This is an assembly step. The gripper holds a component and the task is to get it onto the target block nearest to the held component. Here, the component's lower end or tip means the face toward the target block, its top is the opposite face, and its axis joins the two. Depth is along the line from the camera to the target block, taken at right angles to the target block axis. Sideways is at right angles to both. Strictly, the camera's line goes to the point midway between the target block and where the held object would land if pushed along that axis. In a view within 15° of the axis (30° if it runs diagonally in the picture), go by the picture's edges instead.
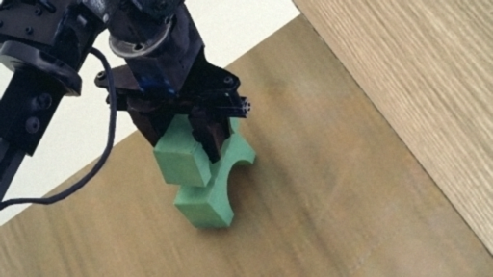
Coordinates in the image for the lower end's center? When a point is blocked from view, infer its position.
(203, 153)
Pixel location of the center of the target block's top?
(203, 165)
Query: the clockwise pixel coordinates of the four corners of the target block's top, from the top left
(200, 130), (235, 127), (207, 202), (171, 203)
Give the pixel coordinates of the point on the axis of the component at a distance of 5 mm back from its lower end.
(201, 148)
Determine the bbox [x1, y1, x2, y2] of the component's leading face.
[165, 121, 240, 187]
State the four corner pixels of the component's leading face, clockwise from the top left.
(201, 121), (240, 124), (205, 187), (165, 184)
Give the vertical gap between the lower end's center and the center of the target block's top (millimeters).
8.1 mm
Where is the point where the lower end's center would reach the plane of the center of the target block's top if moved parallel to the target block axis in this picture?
(209, 160)
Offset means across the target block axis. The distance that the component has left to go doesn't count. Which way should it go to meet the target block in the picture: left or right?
Left
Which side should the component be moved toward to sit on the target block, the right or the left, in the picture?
left
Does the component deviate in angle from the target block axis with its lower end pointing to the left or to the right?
Left
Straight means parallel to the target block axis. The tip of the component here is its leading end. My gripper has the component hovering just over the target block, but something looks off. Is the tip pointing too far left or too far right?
Too far left.
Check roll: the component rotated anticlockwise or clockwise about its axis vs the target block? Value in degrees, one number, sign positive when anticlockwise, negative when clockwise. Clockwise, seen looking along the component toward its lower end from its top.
-0.3
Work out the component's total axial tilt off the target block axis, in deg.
14.5°
